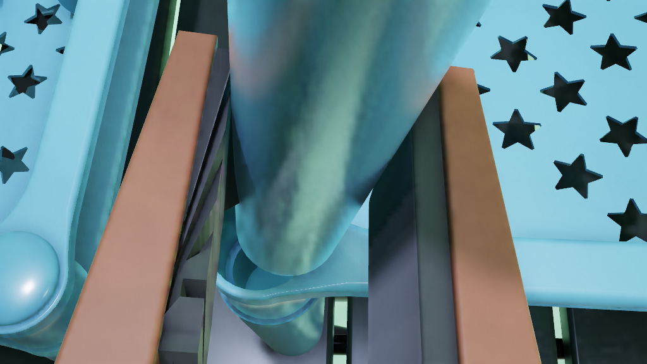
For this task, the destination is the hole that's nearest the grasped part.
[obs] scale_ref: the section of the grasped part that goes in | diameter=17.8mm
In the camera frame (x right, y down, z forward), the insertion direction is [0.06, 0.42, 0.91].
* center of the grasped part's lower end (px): (287, 227)
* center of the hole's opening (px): (259, 239)
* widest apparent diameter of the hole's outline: 104 px
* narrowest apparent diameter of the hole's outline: 94 px
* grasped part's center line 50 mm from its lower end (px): (321, 100)
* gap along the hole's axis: 13.0 mm
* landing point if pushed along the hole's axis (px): (294, 252)
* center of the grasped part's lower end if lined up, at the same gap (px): (248, 213)
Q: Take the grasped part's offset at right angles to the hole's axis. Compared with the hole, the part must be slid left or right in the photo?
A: Left
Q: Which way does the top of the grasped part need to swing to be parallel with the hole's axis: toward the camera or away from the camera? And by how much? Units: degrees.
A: away, 8°
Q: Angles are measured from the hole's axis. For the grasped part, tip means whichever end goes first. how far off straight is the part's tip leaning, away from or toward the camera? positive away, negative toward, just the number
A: +8°
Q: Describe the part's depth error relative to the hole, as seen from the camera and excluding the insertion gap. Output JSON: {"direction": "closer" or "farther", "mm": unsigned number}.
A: {"direction": "closer", "mm": 4.7}
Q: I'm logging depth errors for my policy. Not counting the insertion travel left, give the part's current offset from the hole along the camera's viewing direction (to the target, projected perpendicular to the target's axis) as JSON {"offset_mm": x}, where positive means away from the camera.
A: {"offset_mm": -4.7}
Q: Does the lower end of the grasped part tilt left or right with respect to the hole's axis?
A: left
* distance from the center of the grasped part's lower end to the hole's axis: 7.3 mm
